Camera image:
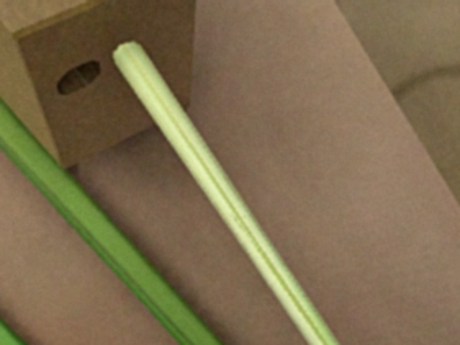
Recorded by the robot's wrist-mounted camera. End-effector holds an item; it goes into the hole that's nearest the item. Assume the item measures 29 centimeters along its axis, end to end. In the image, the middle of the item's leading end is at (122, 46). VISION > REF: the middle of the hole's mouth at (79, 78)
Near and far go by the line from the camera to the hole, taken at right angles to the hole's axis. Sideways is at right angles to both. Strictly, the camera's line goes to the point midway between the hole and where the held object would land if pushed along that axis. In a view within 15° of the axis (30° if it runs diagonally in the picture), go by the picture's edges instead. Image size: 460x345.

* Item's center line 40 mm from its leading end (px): (293, 297)
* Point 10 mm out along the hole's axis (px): (132, 145)
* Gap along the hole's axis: 2.8 mm
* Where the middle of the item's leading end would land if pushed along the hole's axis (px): (106, 25)
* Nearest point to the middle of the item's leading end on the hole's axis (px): (94, 97)
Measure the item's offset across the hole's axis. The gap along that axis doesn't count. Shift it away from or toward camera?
Away
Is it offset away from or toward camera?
Toward
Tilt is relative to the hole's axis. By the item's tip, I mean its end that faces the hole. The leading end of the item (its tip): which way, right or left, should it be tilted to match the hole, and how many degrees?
Left, 4.0°
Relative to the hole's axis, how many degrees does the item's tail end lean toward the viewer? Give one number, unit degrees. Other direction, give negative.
13.5
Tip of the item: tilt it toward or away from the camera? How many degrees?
Toward, 13.5°
